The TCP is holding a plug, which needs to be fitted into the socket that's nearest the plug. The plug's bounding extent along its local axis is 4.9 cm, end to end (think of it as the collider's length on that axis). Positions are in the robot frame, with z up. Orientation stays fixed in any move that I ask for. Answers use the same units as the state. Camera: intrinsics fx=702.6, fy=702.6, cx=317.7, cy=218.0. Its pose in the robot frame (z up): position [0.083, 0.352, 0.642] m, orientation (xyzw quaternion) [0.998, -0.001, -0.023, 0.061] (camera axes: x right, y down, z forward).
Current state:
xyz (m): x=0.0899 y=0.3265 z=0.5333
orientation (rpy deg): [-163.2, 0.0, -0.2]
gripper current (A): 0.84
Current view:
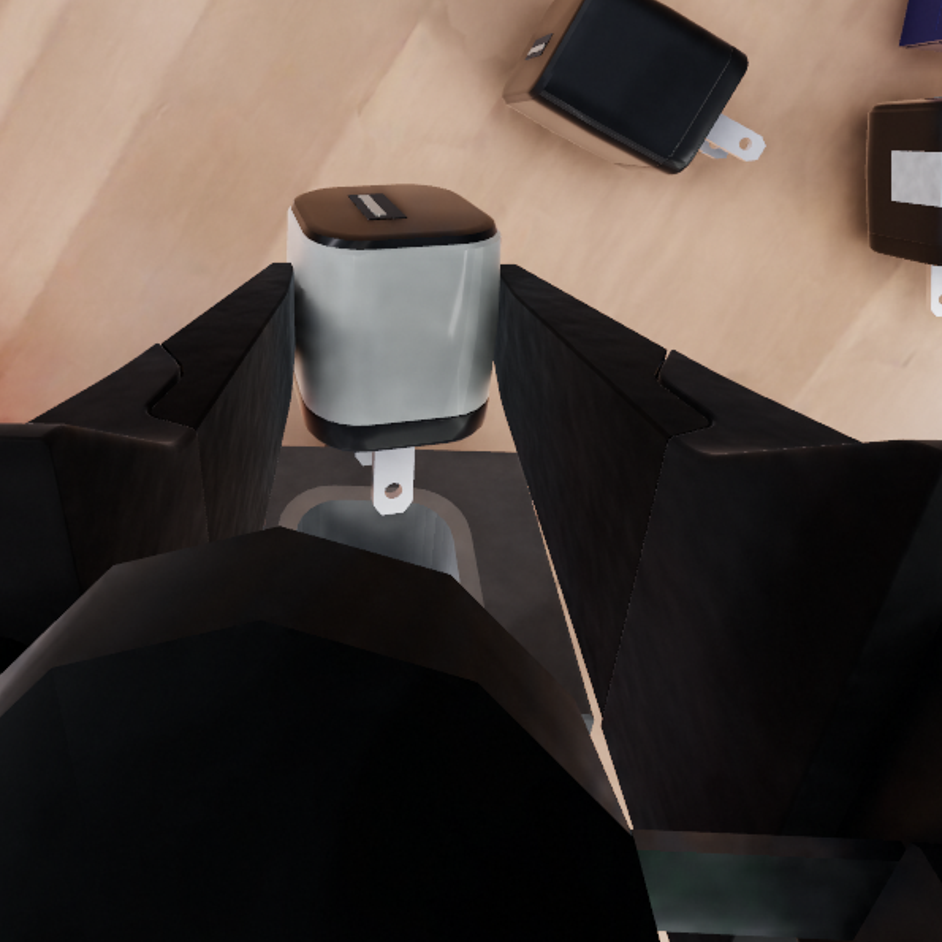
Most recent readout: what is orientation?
[-163.2, 0.0, -0.2]

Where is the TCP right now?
x=0.0899 y=0.3265 z=0.5333
